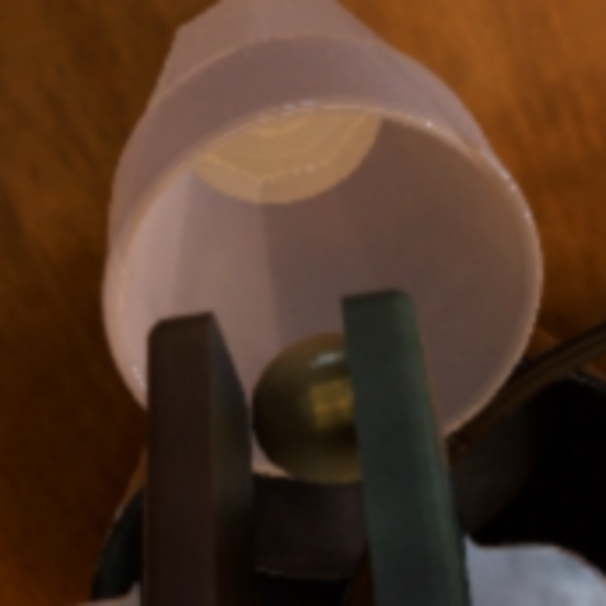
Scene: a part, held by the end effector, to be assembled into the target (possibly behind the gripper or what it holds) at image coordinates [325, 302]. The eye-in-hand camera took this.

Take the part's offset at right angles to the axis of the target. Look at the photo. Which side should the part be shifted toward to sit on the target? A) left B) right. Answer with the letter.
B
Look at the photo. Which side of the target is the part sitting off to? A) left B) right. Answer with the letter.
A
